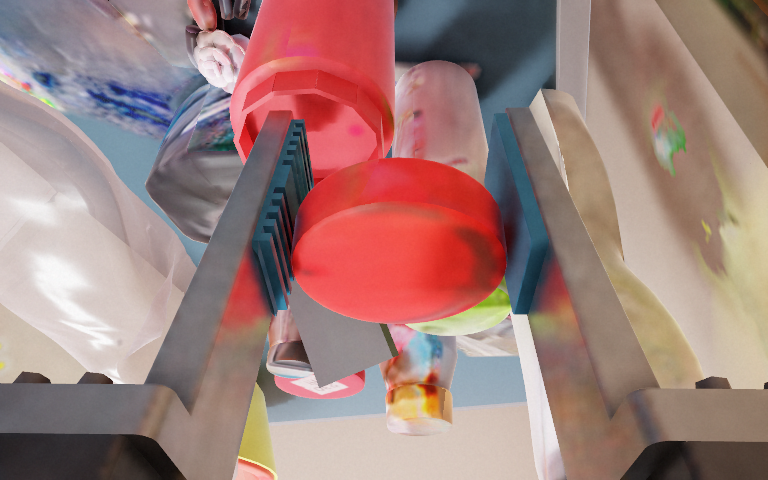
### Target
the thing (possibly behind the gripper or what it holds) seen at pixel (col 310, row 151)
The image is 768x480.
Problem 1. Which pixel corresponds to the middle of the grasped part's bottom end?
(398, 231)

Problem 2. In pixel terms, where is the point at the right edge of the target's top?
(384, 157)

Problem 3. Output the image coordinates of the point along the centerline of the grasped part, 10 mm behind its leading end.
(398, 267)

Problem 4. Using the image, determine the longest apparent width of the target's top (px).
151 px

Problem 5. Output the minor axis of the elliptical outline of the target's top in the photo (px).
109 px

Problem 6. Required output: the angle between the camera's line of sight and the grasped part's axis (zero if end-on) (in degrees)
51°

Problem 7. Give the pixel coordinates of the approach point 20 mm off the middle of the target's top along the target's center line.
(302, 205)

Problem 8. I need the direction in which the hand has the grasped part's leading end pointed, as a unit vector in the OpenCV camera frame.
[0.02, -0.78, 0.62]

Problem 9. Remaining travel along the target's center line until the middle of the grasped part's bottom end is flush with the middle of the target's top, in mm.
31.0 mm

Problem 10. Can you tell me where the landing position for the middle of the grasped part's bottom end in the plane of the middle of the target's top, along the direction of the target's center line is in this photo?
(397, 142)

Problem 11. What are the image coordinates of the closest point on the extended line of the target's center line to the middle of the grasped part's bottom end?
(297, 240)

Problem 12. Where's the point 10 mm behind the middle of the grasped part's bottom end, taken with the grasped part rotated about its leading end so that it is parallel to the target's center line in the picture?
(398, 267)

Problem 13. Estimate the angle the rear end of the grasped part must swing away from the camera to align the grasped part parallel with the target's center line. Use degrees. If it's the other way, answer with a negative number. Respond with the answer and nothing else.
1

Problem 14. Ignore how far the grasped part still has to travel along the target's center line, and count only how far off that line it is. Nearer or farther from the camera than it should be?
nearer

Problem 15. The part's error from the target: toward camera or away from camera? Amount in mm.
Toward camera, 5.8 mm.

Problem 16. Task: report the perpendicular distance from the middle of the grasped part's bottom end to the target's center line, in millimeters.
24.3 mm
